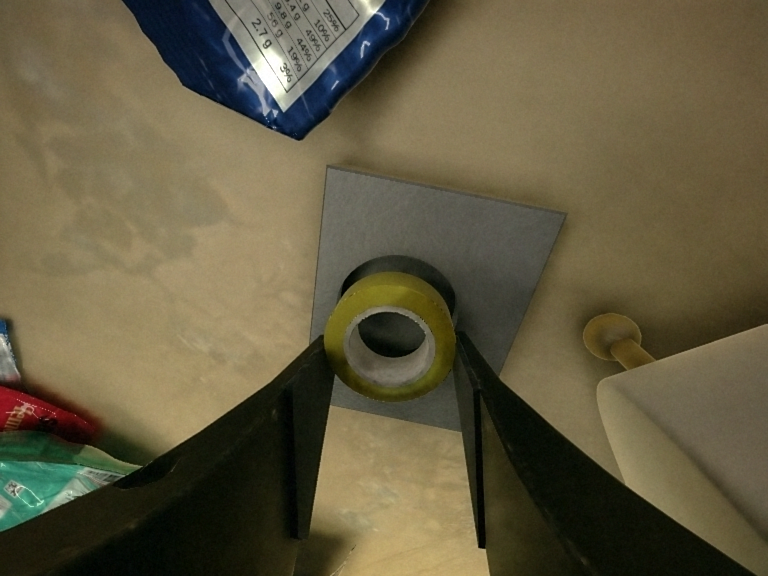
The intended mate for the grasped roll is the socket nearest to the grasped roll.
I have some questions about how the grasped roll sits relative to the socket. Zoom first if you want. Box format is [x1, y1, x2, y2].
[280, 170, 540, 430]
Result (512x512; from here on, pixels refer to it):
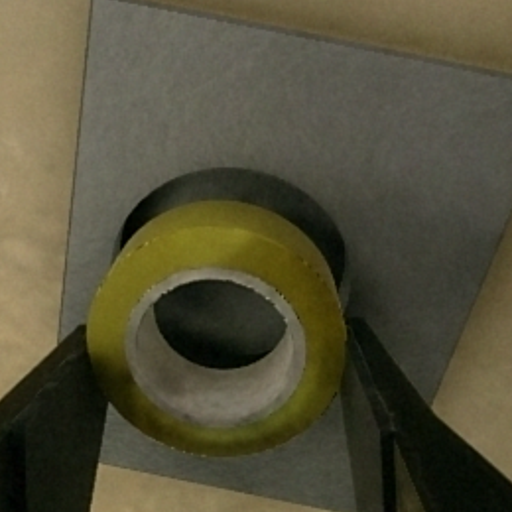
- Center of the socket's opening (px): (228, 282)
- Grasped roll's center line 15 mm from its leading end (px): (215, 345)

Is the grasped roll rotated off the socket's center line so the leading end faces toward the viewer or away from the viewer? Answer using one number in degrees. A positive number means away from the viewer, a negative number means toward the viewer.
4.1

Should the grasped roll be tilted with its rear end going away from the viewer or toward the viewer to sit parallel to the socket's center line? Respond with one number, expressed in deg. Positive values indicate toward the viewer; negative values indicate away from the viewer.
-4.1
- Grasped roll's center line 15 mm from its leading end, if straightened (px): (215, 350)

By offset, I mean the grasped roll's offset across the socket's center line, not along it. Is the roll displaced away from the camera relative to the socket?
Yes
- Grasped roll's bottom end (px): (220, 310)
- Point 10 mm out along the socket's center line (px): (226, 305)
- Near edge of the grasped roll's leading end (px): (233, 200)
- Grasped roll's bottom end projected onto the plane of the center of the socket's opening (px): (223, 291)
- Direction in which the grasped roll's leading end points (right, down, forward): [0.10, -0.33, 0.94]
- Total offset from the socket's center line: 2.6 mm
